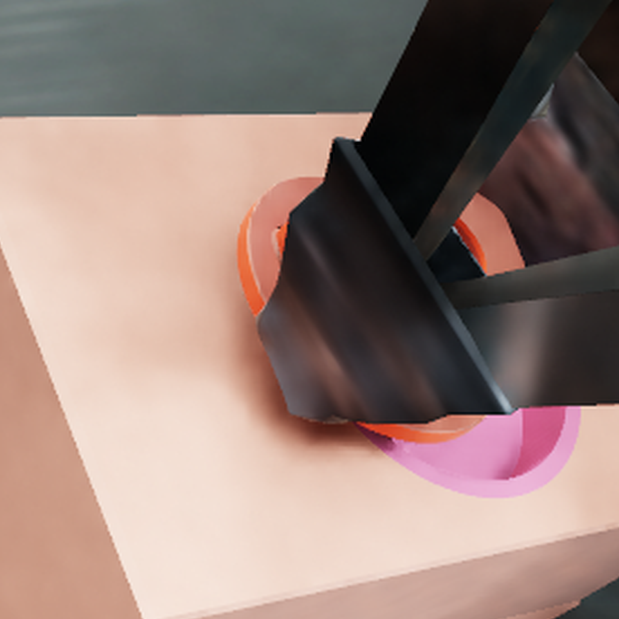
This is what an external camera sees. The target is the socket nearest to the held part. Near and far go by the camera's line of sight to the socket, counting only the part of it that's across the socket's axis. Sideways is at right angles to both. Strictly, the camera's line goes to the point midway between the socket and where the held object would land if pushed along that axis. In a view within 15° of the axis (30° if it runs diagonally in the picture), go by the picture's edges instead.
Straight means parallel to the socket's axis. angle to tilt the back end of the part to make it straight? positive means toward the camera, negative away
+5°
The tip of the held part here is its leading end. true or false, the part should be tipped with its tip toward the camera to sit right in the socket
false
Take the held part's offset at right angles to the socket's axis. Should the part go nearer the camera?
No
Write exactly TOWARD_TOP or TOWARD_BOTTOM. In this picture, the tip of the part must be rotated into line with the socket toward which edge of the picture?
TOWARD_TOP
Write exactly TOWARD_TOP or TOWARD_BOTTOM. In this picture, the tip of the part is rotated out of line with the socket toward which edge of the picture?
TOWARD_BOTTOM
